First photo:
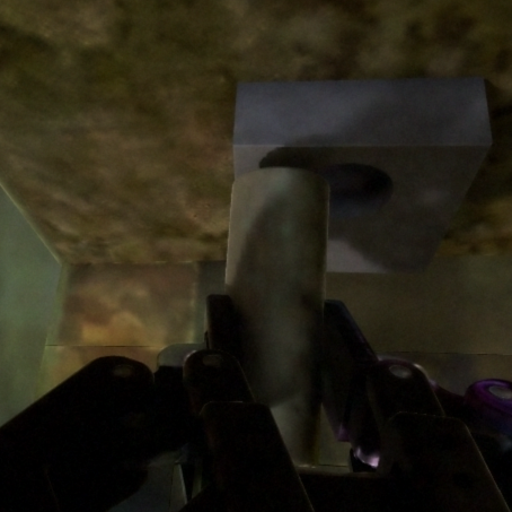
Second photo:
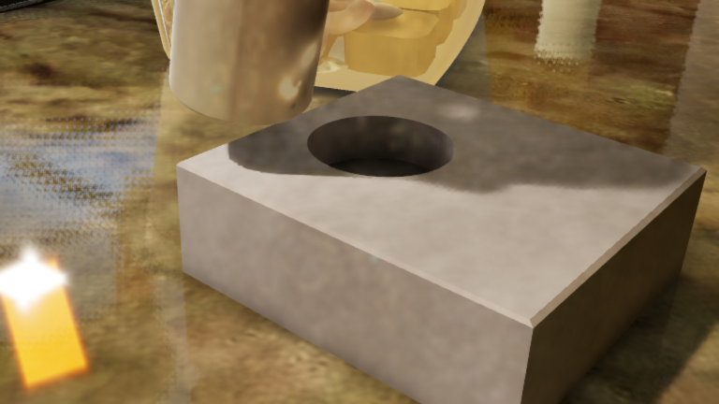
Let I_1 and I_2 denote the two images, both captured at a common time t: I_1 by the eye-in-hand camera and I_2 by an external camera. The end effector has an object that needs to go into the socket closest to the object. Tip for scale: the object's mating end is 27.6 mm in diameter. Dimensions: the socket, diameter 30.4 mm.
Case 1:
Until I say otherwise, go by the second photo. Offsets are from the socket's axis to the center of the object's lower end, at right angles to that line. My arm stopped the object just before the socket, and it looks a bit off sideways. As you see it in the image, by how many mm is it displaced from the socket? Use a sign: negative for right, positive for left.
+28 mm

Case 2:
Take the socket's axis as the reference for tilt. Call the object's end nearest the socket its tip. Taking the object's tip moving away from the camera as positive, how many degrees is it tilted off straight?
9°

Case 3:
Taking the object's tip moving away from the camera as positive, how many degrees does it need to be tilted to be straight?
-9°

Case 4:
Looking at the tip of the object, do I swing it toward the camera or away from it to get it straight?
Toward

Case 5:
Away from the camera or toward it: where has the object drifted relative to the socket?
Toward it

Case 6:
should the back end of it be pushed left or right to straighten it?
left

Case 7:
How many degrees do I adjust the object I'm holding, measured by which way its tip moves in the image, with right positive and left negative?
8°
